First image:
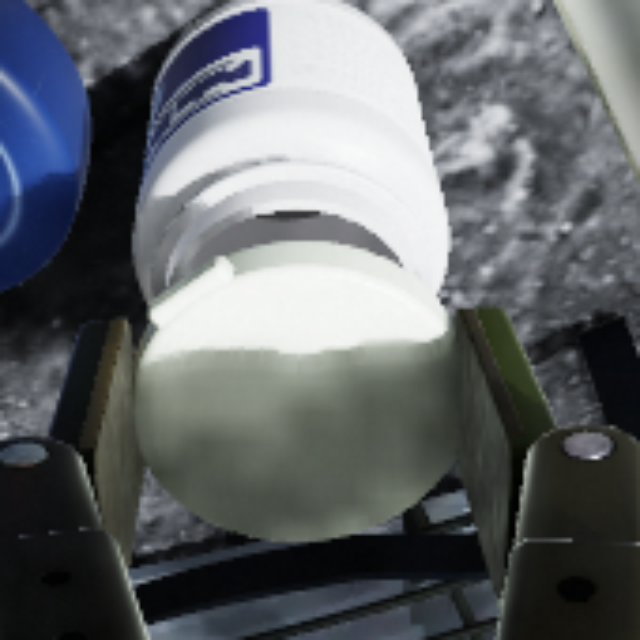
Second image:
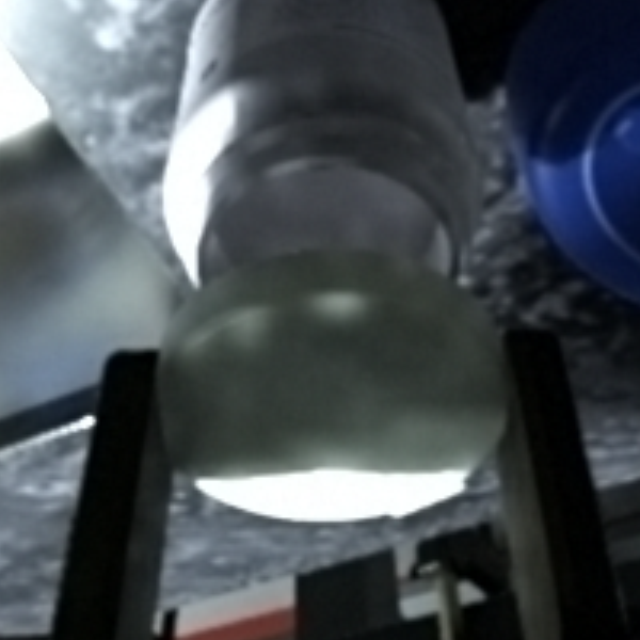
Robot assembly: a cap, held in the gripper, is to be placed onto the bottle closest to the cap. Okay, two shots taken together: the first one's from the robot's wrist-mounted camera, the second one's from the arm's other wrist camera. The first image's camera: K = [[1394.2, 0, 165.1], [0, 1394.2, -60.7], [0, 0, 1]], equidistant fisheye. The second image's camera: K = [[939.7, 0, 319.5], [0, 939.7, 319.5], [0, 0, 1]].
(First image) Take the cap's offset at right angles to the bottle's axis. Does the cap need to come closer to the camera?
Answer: No.
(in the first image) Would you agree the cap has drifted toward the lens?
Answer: Yes
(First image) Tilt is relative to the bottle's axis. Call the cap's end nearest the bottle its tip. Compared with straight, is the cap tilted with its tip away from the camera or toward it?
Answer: It's tilted with its tip away from the camera.
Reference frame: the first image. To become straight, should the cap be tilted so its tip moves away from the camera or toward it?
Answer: It should be tilted so its tip moves toward the camera.
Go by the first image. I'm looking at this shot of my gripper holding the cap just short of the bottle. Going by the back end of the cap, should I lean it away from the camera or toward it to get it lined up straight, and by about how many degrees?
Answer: Away from the camera, 4°
